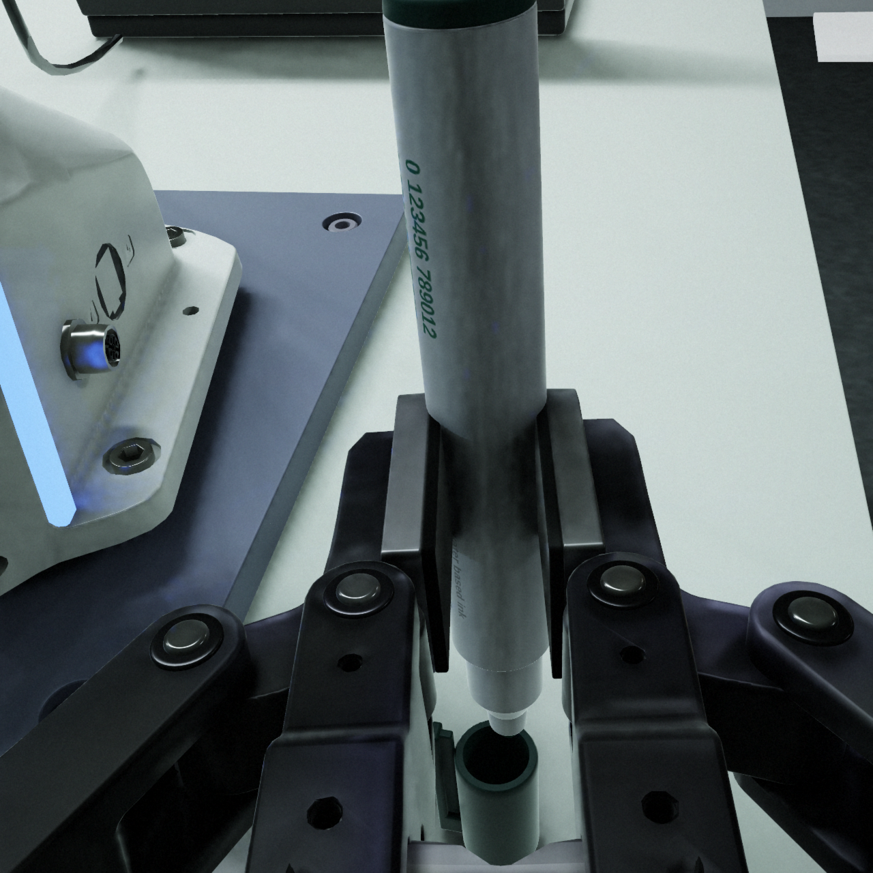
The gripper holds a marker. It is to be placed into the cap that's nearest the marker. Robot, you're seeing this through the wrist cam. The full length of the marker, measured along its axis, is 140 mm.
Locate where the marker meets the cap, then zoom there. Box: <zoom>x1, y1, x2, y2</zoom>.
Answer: <zoom>430, 540, 760, 870</zoom>
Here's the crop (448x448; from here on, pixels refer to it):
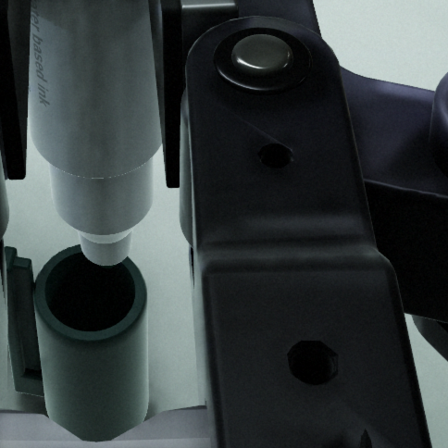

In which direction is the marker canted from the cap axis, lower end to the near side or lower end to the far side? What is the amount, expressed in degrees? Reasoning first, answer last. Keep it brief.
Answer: If it were straight, the marker would be seen about 34° from end-on
It's seen about 34° from end-on
Its top leans 34 - 34 = 0°
=> 0°

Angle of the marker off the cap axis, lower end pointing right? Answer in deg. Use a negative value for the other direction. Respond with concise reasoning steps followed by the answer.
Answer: Lower end at [107, 261]
30 mm back along its center line: [98, 123]
If it were straight, that would be at [98, 125]
The difference has a component of 0.2 px right
At about 7.85 px/mm, that's 0.2 / 7.85 = 0.0 mm
Its top leans asin(0.0 / 30) = 0° that way
=> 0

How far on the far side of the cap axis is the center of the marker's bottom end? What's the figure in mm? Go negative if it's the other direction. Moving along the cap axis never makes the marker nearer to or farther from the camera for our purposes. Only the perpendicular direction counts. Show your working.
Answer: Lower end at [107, 261], cap at [89, 290]
Gap along the axis ≈ 17.5 mm
Pushed straight in, it lands at [112, 329]
Its miss has a component of 39.8 px to the near side
Scale that way ≈ 5.91 px/mm
Offset = 39.8 / 5.91 = 6.7 mm
=> -6.7
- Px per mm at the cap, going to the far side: 5.8
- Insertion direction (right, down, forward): [0.09, 0.77, 0.64]
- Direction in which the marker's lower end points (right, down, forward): [0.08, 0.78, 0.63]
